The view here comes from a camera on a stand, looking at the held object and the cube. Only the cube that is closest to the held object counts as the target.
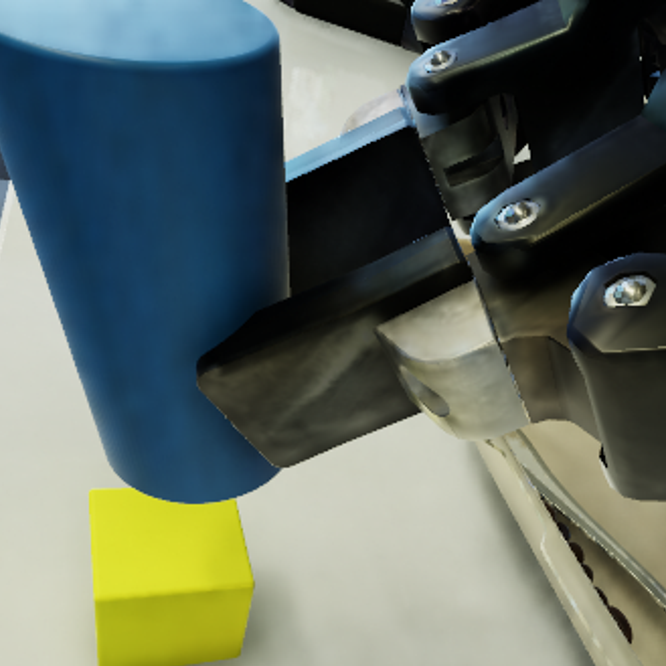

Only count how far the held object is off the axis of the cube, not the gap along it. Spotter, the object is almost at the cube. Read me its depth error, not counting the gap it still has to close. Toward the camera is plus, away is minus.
+3.0 mm
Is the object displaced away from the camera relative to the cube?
No
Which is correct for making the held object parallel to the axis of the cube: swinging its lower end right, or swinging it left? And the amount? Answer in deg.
10° left
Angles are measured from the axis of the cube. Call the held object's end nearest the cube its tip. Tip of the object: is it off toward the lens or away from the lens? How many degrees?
Away from the lens, 2°
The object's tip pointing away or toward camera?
away
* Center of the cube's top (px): (171, 535)
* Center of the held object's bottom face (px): (203, 439)
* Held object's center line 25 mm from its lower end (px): (181, 311)
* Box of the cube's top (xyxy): [86, 482, 257, 600]
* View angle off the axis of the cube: 41°
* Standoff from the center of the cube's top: 28.9 mm
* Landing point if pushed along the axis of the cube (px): (194, 547)
